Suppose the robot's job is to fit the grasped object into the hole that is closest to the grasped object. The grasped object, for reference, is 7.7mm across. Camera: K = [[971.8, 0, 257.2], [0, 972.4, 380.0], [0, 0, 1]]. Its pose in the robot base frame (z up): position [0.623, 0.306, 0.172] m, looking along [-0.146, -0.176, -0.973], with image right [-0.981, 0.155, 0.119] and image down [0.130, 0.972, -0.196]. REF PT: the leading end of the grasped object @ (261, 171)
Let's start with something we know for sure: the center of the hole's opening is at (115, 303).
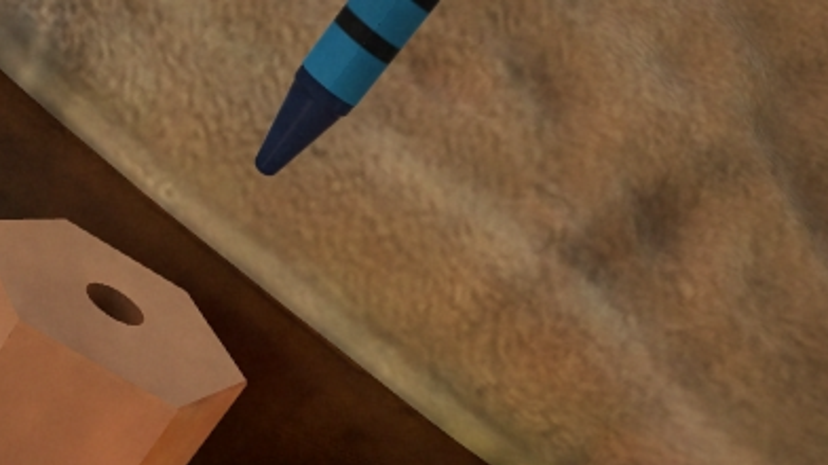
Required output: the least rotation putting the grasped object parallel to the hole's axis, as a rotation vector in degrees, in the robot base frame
[4, -1, 3]
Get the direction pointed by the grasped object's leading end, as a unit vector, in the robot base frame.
[0.61, 0.50, -0.61]
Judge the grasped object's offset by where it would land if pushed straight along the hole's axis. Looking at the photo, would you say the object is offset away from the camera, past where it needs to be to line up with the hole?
No
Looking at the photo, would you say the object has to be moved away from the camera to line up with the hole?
Yes
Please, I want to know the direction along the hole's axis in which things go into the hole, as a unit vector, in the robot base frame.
[0.59, 0.57, -0.57]
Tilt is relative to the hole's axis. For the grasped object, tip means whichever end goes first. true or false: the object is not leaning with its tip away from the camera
false
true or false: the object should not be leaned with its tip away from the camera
true
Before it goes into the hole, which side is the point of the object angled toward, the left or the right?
It's angled toward the left.
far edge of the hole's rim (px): (123, 293)
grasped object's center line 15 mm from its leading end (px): (344, 64)
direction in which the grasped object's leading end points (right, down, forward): [-0.60, 0.68, 0.42]
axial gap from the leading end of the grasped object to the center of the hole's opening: 28 mm
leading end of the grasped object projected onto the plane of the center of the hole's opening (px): (137, 352)
